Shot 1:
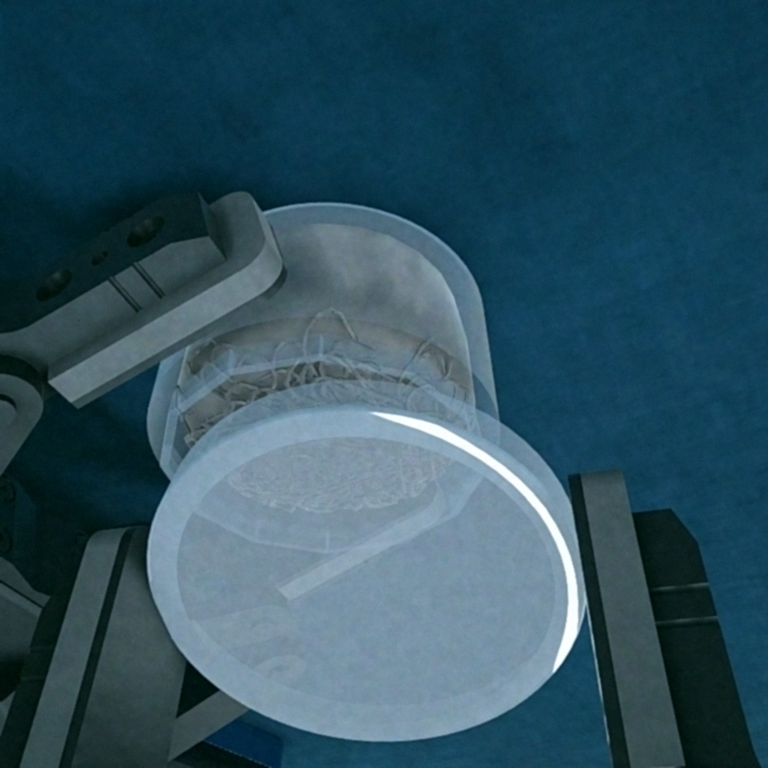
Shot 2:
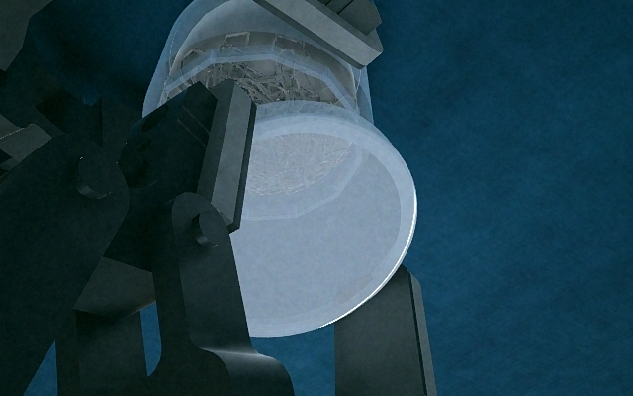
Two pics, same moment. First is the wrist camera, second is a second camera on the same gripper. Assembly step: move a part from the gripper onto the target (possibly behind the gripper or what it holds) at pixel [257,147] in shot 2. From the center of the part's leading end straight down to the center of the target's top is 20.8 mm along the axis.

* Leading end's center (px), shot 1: (367, 562)
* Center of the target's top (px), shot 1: (324, 467)
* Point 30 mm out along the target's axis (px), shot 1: (314, 639)
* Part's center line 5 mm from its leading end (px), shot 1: (364, 586)
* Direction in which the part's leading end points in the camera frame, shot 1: [0.08, -0.49, 0.87]
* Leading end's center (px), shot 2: (285, 220)
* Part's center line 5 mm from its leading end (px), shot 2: (290, 233)
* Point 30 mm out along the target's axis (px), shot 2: (248, 235)
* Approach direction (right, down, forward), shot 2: [0.00, -0.69, 0.72]
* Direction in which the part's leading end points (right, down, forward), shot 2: [-0.26, -0.52, 0.81]
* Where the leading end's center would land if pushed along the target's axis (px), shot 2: (289, 162)
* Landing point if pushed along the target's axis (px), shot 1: (369, 447)
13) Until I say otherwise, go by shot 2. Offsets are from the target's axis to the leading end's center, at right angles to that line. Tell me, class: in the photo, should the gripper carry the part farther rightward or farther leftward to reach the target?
It should carry it farther leftward.
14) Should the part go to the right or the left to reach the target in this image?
The left
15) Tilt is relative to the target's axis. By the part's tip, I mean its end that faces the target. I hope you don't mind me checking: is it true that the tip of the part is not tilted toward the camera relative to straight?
Yes
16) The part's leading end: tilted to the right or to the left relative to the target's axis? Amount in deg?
Left, 14°
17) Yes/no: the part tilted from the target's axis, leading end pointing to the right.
No
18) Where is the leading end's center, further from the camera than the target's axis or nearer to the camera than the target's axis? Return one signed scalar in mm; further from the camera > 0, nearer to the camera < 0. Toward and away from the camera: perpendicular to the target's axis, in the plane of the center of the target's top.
4.1
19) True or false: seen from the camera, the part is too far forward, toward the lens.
False
